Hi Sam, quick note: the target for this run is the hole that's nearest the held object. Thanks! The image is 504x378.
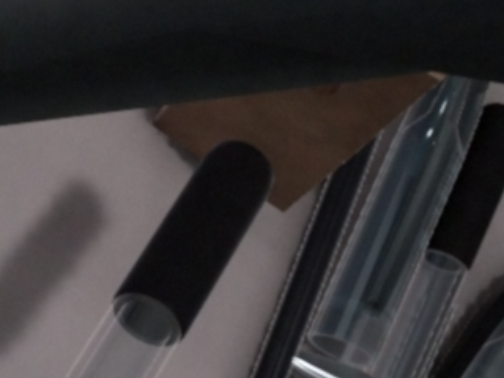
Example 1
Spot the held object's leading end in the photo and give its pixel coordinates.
(243, 163)
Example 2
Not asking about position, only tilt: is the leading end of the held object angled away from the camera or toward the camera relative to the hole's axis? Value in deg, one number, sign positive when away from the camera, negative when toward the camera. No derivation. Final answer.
16
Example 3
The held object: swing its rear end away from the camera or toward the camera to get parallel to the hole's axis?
Away
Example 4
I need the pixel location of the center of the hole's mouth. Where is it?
(304, 69)
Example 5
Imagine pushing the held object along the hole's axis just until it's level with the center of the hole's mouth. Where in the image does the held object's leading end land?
(303, 66)
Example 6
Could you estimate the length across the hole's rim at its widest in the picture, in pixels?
80
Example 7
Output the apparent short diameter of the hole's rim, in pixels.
39
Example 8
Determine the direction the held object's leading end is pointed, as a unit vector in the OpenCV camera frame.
[0.47, -0.72, 0.51]
